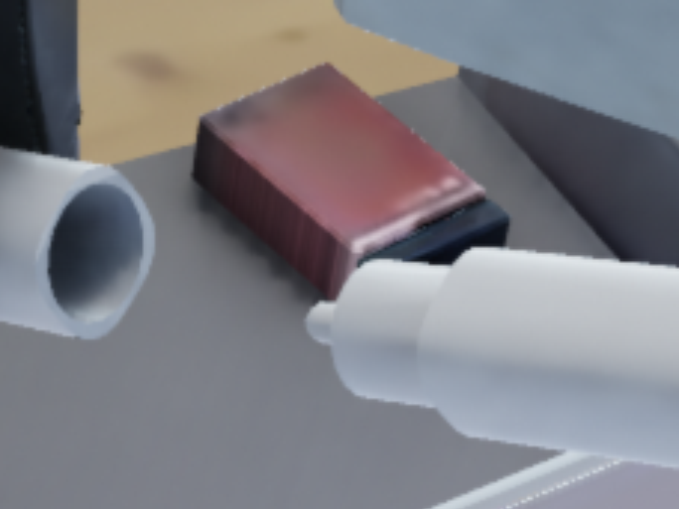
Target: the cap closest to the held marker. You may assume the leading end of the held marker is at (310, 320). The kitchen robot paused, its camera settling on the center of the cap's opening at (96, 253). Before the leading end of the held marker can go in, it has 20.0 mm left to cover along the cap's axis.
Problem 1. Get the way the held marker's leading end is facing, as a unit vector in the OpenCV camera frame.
[-0.73, -0.12, 0.67]

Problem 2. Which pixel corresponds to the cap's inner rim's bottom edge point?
(81, 322)

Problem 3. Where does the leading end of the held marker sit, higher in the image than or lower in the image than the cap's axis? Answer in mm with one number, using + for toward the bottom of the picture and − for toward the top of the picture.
2

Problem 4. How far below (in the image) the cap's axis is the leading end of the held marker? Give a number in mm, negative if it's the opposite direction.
2

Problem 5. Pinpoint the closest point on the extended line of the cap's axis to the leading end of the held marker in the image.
(293, 293)

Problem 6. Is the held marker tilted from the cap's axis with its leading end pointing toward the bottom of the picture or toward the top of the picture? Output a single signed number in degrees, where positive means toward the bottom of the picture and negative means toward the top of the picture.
3

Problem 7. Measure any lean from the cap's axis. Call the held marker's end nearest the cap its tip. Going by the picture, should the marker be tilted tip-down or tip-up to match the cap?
tip-up

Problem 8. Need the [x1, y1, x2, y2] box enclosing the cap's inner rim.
[47, 183, 142, 322]

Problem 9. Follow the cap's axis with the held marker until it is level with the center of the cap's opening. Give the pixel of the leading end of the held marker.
(113, 279)

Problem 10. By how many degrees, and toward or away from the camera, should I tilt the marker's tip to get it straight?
2 degrees, toward the camera.

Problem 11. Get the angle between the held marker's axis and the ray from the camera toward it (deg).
51

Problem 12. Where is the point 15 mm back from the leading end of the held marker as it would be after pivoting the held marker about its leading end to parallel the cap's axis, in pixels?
(470, 353)

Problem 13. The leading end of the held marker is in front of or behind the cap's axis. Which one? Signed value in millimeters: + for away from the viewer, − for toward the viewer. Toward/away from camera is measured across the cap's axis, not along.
3

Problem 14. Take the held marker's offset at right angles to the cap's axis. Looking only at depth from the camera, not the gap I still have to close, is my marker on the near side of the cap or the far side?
It's on the far side.
